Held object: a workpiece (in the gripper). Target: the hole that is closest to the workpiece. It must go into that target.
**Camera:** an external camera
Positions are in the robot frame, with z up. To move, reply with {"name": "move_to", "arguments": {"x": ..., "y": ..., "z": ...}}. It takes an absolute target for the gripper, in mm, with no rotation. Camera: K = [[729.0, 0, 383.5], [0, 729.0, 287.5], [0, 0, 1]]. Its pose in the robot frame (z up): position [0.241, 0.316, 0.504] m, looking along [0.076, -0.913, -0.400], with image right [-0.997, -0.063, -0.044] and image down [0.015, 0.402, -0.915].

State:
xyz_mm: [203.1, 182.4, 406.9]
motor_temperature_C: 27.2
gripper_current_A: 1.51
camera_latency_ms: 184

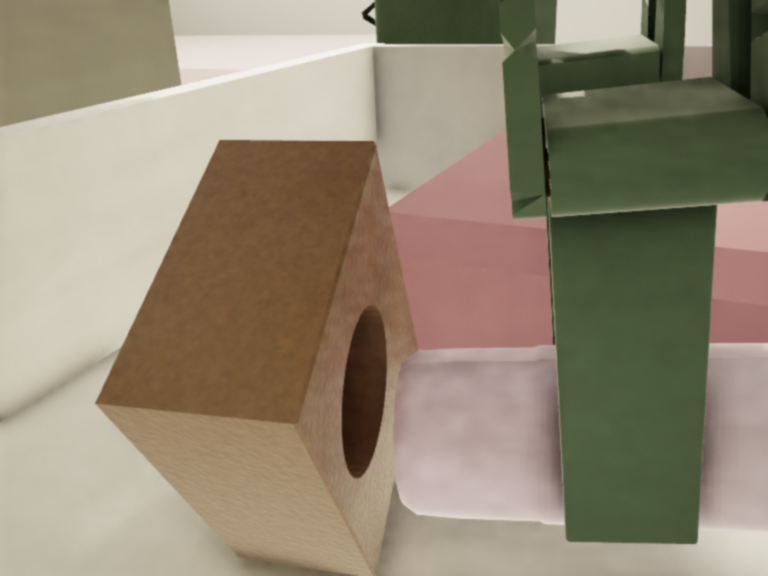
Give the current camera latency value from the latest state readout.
184 ms
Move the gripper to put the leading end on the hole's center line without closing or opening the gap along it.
{"name": "move_to", "arguments": {"x": 202.8, "y": 180.9, "z": 415.7}}
